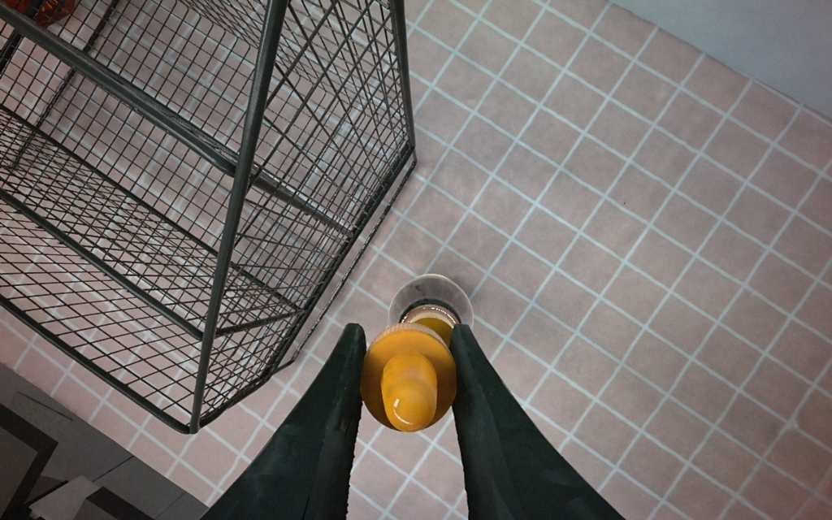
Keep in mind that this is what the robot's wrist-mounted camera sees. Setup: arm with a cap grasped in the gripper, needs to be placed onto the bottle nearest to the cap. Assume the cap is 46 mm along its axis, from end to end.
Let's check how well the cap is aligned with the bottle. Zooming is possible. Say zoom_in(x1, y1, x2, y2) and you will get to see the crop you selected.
zoom_in(280, 260, 520, 500)
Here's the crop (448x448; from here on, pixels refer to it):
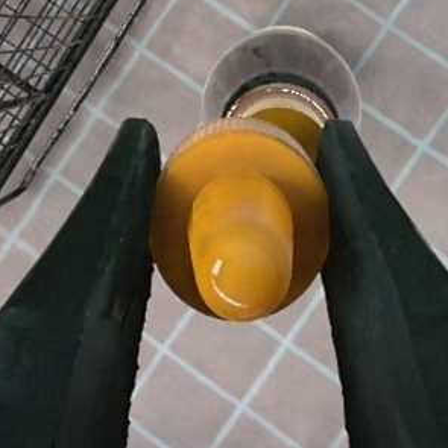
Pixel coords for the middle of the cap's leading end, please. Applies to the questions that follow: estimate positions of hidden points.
(238, 199)
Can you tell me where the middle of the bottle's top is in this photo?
(278, 162)
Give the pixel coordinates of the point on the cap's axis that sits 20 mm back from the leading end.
(239, 225)
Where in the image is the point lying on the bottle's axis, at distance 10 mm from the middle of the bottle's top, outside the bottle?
(278, 175)
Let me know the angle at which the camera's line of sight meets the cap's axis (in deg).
11.4°
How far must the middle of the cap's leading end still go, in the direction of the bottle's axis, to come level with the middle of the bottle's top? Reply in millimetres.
Hard to tell from nearly end-on: roughly 14 to 28 mm. A side view would help.
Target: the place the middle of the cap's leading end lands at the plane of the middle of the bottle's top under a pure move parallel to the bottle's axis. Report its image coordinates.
(245, 170)
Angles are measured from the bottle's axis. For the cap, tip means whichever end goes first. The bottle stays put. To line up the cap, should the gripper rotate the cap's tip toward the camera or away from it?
Rotate the tip 7.5° toward the camera.
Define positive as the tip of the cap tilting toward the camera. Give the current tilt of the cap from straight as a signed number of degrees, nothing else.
-7.5
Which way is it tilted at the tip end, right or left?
left
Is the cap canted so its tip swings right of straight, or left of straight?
Left
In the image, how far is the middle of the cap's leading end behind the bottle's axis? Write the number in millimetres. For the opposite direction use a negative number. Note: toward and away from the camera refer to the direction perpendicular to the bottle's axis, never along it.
3.0
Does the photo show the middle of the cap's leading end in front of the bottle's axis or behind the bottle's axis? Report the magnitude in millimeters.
behind, 3.0 mm
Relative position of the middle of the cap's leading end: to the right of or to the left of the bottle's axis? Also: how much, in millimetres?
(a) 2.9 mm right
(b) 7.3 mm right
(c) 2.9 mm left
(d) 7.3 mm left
d
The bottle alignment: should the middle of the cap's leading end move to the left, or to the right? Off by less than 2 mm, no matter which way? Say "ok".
right
